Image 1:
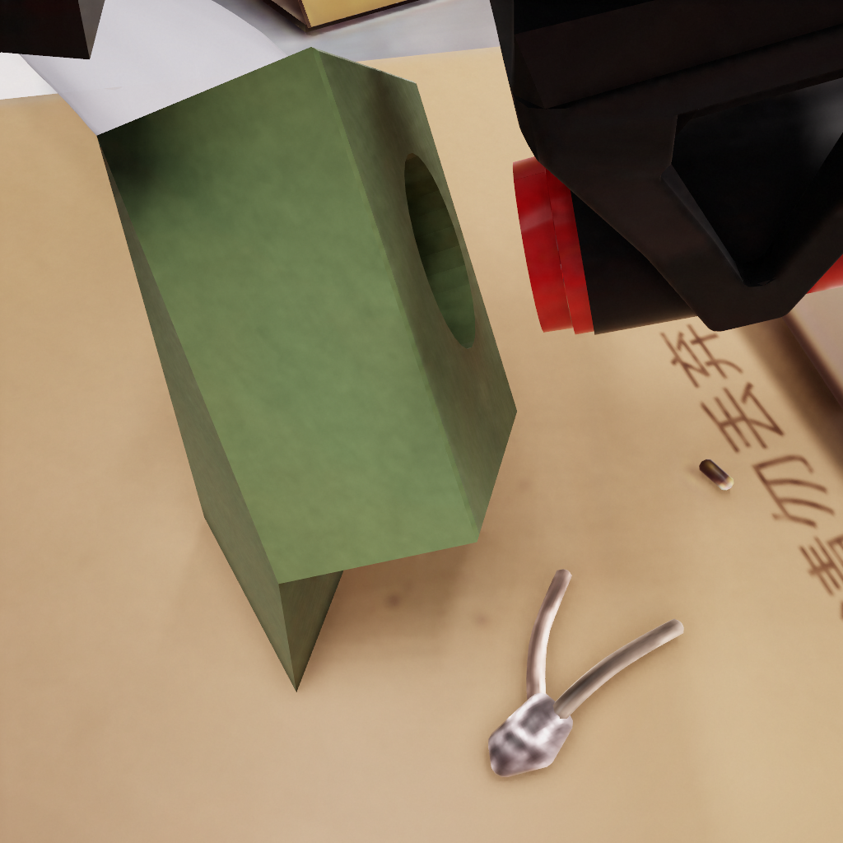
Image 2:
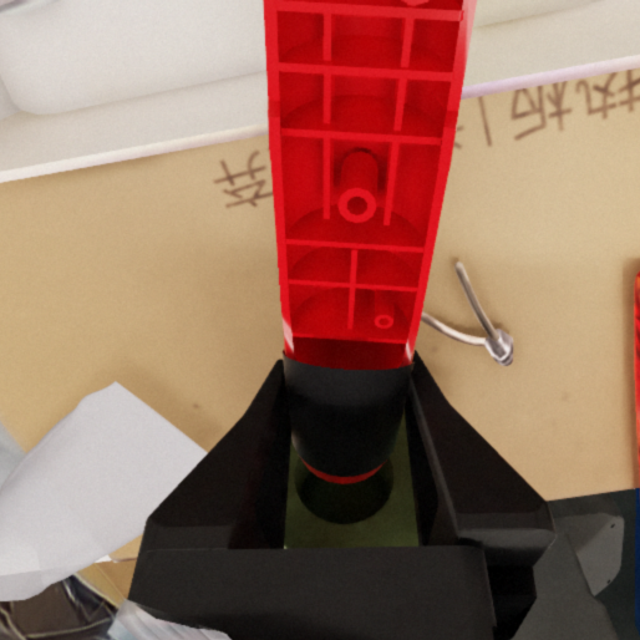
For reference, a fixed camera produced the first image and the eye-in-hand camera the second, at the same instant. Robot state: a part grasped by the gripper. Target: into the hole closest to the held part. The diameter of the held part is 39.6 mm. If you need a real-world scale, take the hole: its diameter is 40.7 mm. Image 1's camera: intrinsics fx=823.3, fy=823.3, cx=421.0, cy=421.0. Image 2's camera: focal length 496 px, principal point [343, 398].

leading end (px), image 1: [529, 248]
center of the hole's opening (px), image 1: [442, 252]
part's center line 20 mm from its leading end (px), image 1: [628, 227]
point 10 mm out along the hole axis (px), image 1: [489, 237]
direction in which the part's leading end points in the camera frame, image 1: [-0.96, 0.16, 0.22]
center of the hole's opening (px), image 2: [344, 474]
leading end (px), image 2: [343, 443]
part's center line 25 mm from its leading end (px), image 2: [345, 405]
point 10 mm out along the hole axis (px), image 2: [344, 465]
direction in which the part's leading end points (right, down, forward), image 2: [-0.03, 0.59, 0.80]
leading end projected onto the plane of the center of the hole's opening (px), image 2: [343, 460]
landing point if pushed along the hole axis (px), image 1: [453, 272]
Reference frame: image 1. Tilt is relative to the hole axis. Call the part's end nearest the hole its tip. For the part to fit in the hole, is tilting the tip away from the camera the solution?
Yes
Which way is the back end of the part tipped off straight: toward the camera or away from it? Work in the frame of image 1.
The back end is tipped away from the camera.
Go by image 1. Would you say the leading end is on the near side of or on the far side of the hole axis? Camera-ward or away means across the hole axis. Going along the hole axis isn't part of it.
far side
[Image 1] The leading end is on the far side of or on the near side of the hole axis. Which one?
far side
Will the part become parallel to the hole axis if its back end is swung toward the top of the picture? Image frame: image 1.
yes
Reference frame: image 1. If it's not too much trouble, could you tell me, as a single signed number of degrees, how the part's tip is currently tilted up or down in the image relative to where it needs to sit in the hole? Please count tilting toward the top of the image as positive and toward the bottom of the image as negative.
+6°
